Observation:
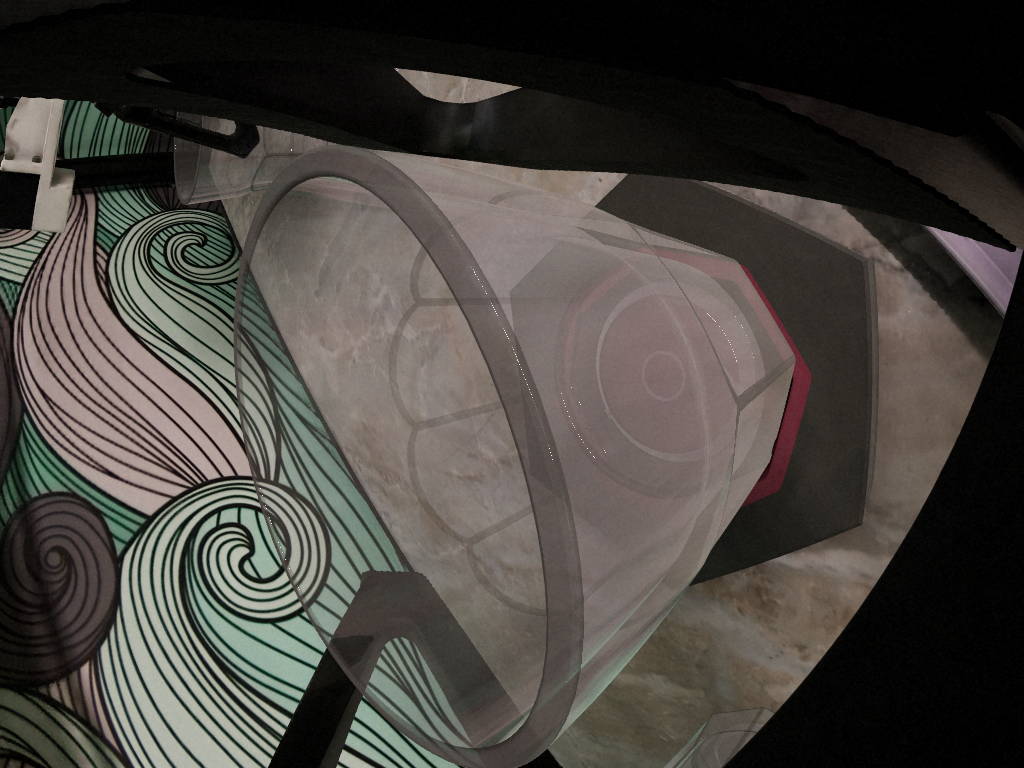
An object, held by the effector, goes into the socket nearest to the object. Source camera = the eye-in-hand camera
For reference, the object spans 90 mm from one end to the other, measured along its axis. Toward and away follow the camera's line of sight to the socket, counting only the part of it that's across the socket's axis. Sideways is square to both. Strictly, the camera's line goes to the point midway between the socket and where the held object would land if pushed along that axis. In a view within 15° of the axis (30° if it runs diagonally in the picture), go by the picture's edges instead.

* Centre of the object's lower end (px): (670, 373)
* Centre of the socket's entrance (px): (667, 391)
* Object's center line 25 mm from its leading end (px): (615, 392)
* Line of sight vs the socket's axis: 29°
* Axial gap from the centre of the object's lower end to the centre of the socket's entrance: 6.5 mm
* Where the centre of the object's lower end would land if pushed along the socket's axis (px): (681, 369)
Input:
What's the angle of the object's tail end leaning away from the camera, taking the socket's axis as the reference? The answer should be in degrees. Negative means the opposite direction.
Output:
1
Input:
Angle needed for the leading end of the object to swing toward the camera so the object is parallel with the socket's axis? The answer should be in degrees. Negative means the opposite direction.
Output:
-1
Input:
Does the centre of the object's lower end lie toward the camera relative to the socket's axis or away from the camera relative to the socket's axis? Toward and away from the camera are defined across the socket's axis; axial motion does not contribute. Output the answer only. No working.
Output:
Toward
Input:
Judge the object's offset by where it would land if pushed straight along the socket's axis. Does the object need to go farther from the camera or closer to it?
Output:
Farther from the camera, by 6.5 mm.
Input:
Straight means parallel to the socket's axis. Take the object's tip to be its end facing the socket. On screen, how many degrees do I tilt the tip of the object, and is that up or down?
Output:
2°, up
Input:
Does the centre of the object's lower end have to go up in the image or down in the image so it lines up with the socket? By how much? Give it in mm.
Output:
4.0 mm down
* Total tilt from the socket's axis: 2°
